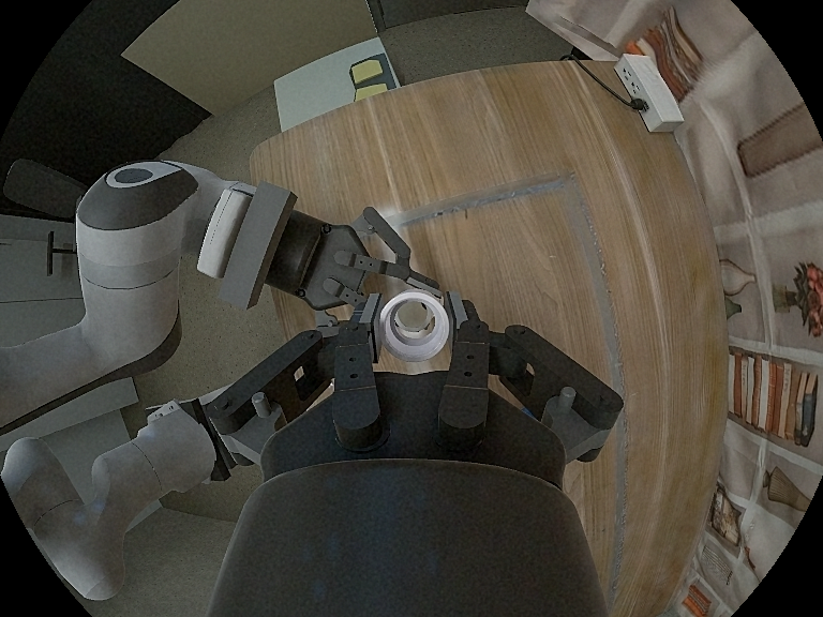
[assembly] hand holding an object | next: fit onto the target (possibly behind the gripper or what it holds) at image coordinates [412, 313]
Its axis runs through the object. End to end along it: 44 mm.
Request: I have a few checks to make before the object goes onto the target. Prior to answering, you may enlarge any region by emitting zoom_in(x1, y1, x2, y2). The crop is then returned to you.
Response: zoom_in(370, 240, 480, 350)
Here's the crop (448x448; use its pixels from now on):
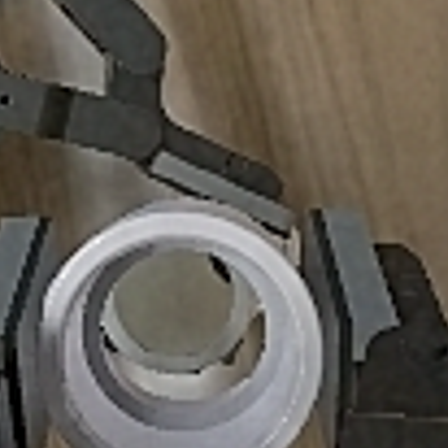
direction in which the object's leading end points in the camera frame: [0.04, -0.10, 0.99]
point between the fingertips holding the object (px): [182, 295]
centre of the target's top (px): [173, 296]
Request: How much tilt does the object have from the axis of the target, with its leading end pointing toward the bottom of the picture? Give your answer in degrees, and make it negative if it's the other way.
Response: -2
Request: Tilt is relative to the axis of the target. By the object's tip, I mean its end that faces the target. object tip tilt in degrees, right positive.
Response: -5
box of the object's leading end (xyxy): [75, 198, 299, 420]
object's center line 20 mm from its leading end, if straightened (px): [170, 322]
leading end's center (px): [187, 310]
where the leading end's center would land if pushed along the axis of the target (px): [203, 298]
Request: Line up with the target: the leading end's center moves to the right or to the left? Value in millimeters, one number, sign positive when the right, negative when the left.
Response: -5.1
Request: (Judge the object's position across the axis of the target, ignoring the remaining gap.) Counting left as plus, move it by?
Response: 5.1 mm
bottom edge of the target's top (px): [173, 375]
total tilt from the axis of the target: 6°
